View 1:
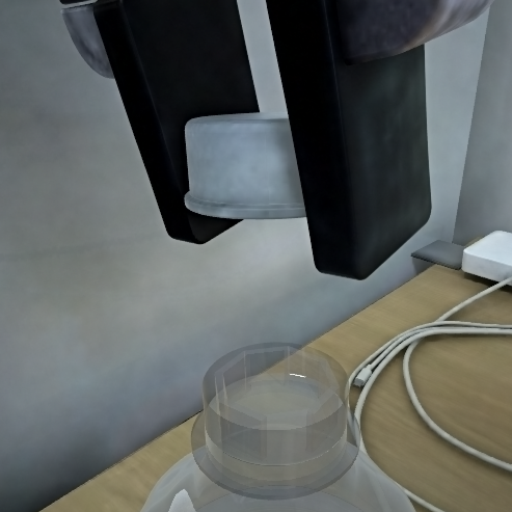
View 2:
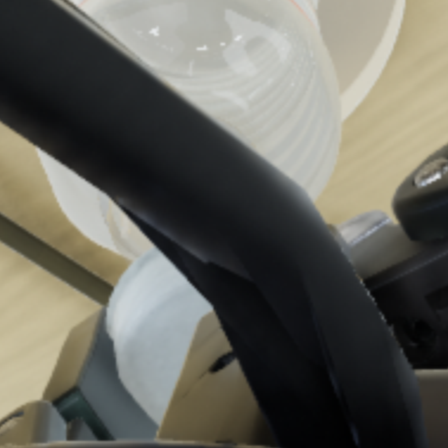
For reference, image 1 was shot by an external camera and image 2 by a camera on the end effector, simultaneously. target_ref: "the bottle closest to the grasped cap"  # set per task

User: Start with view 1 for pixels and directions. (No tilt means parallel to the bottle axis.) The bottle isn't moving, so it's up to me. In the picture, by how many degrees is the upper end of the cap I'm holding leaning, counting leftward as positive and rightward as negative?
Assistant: 3°

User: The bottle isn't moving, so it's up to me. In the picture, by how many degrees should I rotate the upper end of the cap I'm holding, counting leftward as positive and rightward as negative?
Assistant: -3°

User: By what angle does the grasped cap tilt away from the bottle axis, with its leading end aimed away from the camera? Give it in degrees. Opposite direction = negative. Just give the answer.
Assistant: -6

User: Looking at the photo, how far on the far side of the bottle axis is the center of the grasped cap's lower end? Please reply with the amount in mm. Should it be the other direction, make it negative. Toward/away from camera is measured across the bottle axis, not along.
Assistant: 4.5

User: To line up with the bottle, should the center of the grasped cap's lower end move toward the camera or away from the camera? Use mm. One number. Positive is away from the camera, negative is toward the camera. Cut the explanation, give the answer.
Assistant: -4.5

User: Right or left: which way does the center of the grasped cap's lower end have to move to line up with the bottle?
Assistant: Left

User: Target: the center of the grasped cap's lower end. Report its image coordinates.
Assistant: (280, 198)

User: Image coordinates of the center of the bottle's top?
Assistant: (276, 379)

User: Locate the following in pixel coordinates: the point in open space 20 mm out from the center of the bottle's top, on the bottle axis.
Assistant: (275, 274)

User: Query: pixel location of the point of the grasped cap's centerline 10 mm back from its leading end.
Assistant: (277, 130)

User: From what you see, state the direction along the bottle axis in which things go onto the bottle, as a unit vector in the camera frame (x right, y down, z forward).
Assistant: [-0.02, 0.89, 0.46]

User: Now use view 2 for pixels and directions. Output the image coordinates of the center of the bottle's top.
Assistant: (181, 219)

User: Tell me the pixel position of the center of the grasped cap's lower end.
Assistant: (204, 321)

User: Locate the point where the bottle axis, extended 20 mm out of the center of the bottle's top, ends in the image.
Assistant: (178, 275)

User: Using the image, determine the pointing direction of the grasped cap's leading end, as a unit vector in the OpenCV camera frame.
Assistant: [-0.08, -0.43, 0.90]

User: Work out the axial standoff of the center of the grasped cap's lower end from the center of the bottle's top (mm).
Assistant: 30.7

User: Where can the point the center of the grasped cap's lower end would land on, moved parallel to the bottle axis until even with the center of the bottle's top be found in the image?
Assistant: (206, 230)

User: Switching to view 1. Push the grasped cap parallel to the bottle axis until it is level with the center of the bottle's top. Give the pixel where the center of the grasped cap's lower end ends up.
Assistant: (280, 364)
